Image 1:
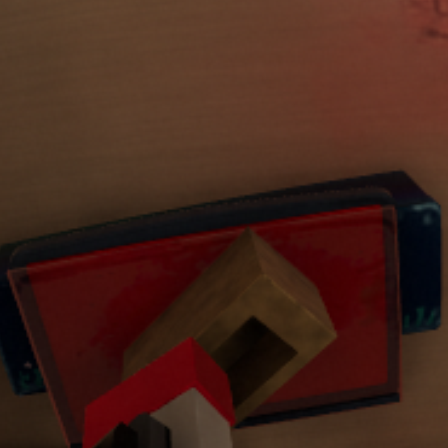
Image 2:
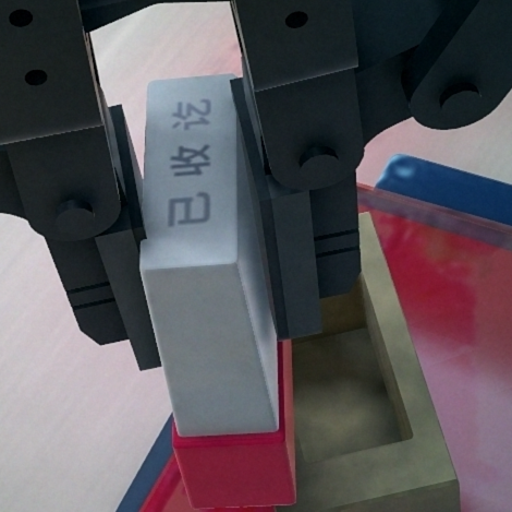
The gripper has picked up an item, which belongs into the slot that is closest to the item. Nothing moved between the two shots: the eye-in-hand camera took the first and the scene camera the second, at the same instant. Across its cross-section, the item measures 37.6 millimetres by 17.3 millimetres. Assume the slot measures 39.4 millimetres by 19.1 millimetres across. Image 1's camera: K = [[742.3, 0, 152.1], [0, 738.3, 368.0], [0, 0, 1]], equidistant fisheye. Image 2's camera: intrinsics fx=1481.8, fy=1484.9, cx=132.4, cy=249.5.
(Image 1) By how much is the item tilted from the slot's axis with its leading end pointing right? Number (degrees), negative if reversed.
-1

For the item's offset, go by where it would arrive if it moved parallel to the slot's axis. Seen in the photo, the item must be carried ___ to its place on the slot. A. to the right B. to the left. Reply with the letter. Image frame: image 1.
A

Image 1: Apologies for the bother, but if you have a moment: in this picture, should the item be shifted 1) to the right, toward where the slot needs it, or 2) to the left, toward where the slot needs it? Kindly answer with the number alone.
1

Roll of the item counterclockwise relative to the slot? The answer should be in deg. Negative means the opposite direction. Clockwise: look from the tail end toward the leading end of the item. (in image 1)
-11

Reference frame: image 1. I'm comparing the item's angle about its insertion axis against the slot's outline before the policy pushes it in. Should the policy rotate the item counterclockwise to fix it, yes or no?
Yes.

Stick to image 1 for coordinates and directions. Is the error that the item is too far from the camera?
No

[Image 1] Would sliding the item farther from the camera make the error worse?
No
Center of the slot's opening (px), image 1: x=228, y=377
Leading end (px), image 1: x=155, y=391
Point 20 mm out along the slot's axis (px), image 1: x=235, y=418
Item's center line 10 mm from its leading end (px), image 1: x=156, y=413
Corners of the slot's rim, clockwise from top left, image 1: x=159, y=402, x=252, y=314, x=298, y=352, x=206, y=434
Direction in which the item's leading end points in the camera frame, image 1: [-0.02, -0.57, 0.82]
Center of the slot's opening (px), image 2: x=333, y=357
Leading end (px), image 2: x=242, y=408
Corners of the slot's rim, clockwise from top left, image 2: x=259, y=284, x=358, y=260, x=414, y=438, x=305, y=463
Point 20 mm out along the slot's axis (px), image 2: x=322, y=293
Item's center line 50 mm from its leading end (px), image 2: x=203, y=229
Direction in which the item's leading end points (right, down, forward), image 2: [0.17, 0.60, 0.78]
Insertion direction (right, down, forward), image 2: [0.19, 0.60, 0.78]
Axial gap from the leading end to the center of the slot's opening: 10 mm
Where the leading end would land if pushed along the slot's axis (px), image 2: x=250, y=437
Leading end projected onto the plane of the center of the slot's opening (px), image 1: x=155, y=371

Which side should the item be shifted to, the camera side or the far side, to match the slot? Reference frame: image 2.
The far side, 13 mm.

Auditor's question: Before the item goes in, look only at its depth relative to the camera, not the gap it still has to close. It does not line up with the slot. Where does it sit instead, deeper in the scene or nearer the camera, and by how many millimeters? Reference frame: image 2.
Nearer the camera, 13 mm
